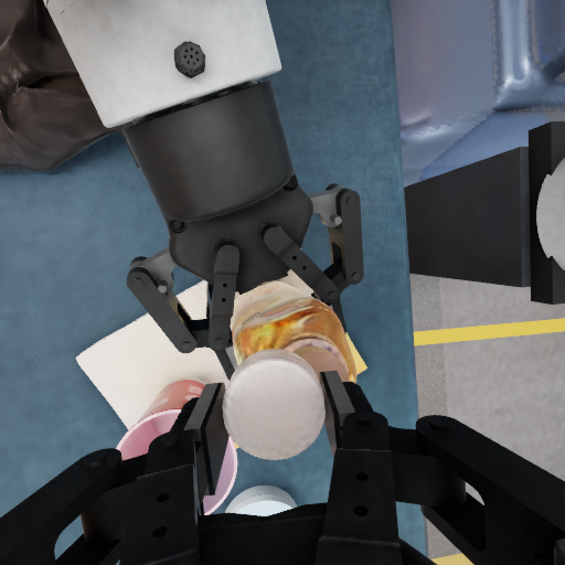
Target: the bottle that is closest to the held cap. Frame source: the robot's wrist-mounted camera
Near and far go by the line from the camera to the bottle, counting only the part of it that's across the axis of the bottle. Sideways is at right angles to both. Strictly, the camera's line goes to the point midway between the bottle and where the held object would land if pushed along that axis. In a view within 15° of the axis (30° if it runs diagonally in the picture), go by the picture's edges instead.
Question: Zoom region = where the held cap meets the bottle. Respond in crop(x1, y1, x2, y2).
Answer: crop(150, 260, 410, 520)
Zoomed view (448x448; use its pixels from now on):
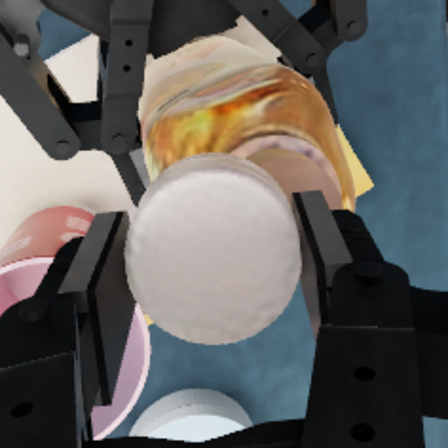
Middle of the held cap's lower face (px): (214, 231)
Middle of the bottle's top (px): (284, 220)
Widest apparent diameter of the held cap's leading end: 160 px
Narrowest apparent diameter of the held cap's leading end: 157 px
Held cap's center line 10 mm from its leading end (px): (213, 247)
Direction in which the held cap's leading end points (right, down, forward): [-0.01, -0.06, 1.00]
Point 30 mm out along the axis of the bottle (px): (319, 273)
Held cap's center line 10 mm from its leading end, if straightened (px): (220, 248)
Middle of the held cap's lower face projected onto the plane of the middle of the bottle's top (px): (211, 223)
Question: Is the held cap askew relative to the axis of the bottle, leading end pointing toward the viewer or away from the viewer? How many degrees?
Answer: 5 degrees away
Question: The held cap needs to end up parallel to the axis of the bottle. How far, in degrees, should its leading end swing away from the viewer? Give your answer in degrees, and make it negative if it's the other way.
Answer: -5
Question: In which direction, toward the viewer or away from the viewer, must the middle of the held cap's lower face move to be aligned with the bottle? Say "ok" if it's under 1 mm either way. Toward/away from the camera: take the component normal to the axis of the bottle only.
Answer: Away
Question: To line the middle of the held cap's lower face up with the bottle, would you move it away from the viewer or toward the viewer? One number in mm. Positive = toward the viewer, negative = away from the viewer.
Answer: -8.6
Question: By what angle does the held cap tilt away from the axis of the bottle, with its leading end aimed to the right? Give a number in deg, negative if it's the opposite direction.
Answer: +7
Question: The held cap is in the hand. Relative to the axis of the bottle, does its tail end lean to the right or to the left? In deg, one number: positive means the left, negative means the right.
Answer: +7
